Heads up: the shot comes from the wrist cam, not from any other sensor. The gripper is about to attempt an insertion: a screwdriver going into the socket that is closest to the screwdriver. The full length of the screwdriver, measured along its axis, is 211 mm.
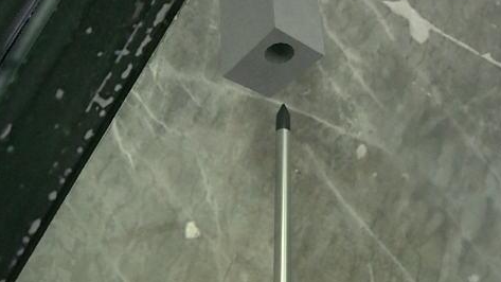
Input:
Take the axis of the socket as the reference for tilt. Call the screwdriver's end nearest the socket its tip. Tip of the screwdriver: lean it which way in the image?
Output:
Left

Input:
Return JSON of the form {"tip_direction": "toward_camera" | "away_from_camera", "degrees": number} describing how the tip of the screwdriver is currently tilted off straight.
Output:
{"tip_direction": "away_from_camera", "degrees": 5}

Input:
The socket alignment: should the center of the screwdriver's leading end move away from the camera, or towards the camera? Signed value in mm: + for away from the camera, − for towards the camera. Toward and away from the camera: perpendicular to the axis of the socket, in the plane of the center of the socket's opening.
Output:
-6.7

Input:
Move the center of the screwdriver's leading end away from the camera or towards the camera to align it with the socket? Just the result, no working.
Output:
Towards

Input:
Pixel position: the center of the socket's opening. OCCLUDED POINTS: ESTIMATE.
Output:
(279, 53)

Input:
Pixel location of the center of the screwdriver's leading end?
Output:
(283, 104)

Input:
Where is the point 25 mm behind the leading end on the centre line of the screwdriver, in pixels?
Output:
(283, 157)

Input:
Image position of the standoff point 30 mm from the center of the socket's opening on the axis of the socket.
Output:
(285, 118)

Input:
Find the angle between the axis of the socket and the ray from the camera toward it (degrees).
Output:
49

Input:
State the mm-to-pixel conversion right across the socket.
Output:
2.5

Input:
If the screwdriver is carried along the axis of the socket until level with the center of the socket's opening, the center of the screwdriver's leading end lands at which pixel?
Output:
(279, 65)

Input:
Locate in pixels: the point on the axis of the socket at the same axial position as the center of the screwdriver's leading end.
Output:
(283, 93)

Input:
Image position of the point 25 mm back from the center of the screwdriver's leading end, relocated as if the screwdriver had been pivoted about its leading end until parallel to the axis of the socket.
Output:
(288, 160)
